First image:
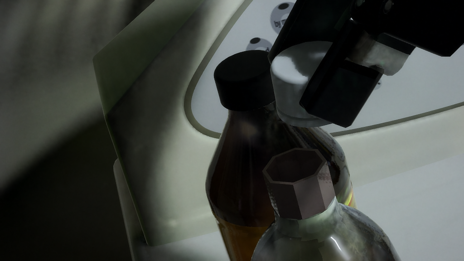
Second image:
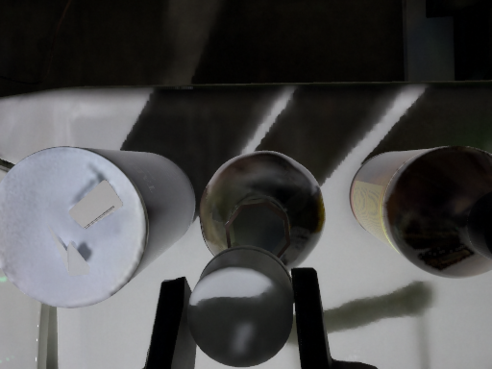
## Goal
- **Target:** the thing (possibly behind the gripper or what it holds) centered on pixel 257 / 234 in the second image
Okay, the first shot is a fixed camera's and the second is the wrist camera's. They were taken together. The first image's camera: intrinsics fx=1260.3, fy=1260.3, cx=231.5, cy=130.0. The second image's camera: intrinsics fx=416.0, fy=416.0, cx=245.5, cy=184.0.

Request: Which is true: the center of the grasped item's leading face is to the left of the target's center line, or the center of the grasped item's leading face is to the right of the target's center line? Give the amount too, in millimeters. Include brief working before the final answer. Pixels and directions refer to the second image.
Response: Leading end at (245, 292), target at (257, 234)
Gap along the axis ≈ 24.6 mm
Pushed straight on, it lands at (250, 271)
Its miss has a component of 7.3 px to the left
Scale that way ≈ 2.63 px/mm
Offset = 7.3 / 2.63 = 2.8 mm
So: 2.8 mm left
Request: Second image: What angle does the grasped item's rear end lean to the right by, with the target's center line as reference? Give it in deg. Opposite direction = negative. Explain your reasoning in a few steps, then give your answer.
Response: Leading end at (245, 292)
20 mm back along its center line: (240, 318)
If it were straight, that would be at (241, 314)
The difference has a component of 0.9 px to the left
At about 3.64 px/mm, that's 0.9 / 3.64 = 0.2 mm
Its rear end leans asin(0.2 / 20) = 1° that way, so its leading end points to the right
So: -1
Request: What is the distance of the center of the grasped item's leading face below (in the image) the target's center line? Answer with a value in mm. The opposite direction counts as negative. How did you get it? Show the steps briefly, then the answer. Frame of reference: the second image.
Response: Leading end at (245, 292), target at (257, 234)
Gap along the axis ≈ 24.6 mm
Pushed straight on, it lands at (250, 271)
Its miss has a component of 37.3 px toward the bottom of the picture
Scale that way ≈ 2.61 px/mm
Offset = 37.3 / 2.61 = 14.3 mm
So: 14.3
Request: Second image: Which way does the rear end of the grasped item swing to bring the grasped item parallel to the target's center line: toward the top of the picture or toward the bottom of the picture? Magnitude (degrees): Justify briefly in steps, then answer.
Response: Leading end at (245, 292)
20 mm back along its center line: (240, 318)
If it were straight, that would be at (241, 314)
The difference has a component of 3.3 px toward the bottom of the picture
At about 3.59 px/mm, that's 3.3 / 3.59 = 0.9 mm
Its rear end leans asin(0.9 / 20) = 3° that way, so its leading end points toward the top of the picture
So: 3° up
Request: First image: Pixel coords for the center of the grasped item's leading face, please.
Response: (317, 105)
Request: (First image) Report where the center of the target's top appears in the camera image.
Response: (294, 165)
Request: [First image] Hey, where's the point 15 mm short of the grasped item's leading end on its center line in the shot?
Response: (311, 71)
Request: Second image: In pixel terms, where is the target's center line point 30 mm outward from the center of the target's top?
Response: (253, 251)
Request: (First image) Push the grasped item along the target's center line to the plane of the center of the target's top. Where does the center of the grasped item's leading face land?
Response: (330, 158)
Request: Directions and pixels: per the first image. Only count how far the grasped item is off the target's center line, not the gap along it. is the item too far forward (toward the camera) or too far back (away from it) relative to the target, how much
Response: too far forward, 1.3 mm
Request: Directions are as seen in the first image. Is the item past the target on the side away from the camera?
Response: No
